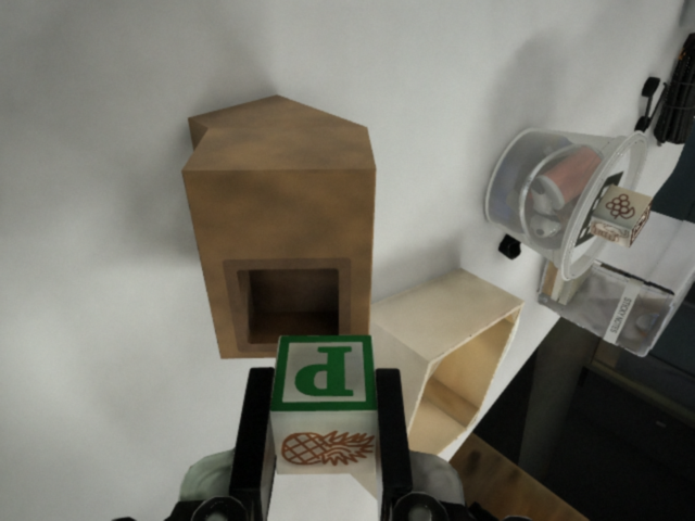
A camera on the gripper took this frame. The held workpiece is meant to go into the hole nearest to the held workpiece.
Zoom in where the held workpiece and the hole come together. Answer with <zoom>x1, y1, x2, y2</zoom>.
<zoom>190, 240, 440, 490</zoom>
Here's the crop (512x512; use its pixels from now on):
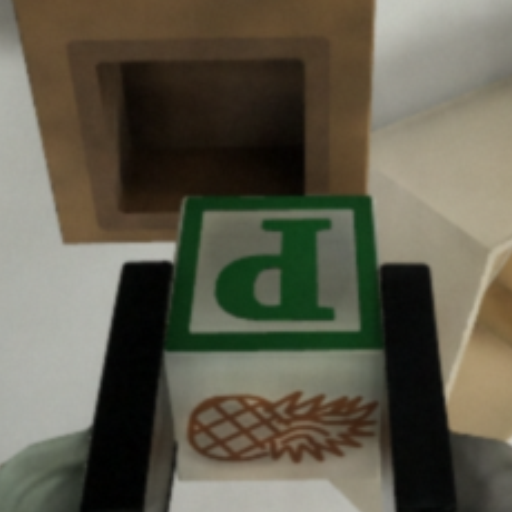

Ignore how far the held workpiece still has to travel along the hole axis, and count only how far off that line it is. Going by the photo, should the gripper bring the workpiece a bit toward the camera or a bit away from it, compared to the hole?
A bit toward the camera, 10 mm.

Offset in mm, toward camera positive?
-10 mm

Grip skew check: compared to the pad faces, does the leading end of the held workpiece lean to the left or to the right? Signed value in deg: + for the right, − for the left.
0

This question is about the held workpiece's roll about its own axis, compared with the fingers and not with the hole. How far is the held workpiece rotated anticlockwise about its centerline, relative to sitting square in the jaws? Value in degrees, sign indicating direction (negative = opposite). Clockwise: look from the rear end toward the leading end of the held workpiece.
0
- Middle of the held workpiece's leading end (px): [280, 259]
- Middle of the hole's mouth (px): [206, 140]
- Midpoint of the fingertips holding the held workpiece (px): [278, 301]
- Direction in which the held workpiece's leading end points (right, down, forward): [-0.02, -0.57, 0.82]
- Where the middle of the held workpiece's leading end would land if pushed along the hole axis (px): [280, 187]
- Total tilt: 1°
